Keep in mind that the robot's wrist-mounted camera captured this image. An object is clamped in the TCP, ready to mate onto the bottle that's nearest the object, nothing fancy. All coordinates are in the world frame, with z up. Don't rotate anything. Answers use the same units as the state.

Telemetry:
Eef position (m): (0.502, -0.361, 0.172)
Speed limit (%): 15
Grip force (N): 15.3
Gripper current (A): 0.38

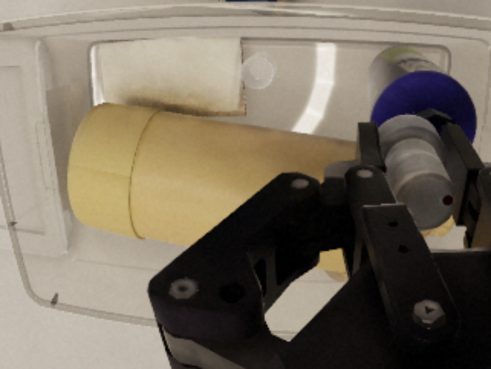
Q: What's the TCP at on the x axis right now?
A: 0.502
